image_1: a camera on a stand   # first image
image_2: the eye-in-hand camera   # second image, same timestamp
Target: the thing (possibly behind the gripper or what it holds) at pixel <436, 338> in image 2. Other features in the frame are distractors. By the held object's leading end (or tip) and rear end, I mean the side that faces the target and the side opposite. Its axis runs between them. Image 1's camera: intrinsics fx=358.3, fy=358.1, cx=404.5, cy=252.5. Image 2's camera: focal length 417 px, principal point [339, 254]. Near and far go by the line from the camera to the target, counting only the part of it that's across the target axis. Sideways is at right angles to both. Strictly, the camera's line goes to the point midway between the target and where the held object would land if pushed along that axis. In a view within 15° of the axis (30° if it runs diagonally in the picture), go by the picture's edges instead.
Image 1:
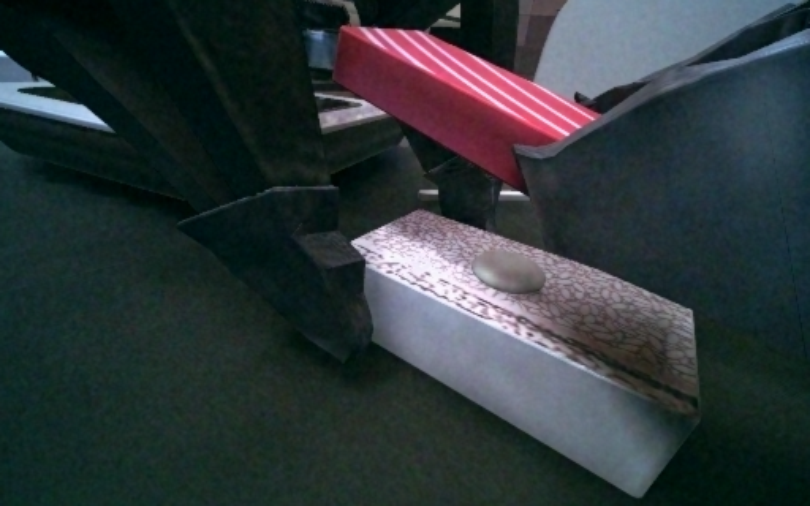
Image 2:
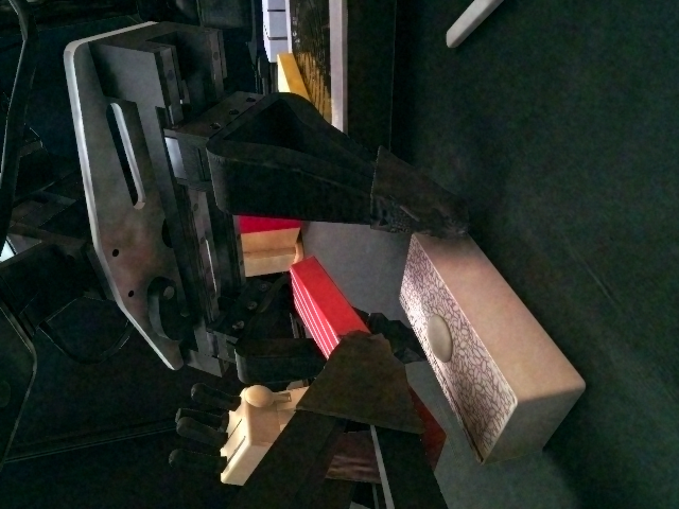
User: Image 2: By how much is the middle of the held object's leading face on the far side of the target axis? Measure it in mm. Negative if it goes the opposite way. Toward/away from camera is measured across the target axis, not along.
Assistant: 3.4
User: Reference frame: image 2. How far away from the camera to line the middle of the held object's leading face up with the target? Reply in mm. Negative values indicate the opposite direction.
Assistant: -3.4
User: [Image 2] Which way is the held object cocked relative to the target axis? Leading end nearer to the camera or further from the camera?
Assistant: further
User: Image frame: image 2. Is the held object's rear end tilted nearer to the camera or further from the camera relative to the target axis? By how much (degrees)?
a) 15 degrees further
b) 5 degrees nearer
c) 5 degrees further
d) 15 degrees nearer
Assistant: b
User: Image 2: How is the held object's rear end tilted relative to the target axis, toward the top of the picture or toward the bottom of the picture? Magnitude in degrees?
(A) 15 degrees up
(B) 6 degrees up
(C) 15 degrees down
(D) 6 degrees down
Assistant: C
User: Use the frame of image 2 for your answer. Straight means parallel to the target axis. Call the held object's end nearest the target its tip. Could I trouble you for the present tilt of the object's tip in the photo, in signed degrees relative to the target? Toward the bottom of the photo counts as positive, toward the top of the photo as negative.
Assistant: -15°
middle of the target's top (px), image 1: [509, 265]
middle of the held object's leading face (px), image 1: [521, 159]
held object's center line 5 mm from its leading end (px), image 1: [535, 134]
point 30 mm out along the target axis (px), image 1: [548, 120]
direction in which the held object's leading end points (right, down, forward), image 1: [-0.26, 0.72, 0.64]
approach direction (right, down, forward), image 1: [-0.09, 0.87, 0.48]
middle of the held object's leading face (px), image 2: [366, 350]
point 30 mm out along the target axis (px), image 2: [348, 354]
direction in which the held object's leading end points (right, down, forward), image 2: [0.87, -0.34, 0.35]
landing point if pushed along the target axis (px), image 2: [431, 338]
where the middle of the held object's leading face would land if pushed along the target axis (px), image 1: [495, 266]
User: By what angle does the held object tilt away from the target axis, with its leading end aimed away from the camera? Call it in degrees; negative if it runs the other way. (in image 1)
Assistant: 8
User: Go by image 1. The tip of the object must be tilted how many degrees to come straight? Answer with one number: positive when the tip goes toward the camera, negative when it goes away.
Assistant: +8°
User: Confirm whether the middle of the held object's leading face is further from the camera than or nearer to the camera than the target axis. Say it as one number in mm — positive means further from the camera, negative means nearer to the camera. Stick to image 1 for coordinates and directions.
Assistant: -1.9
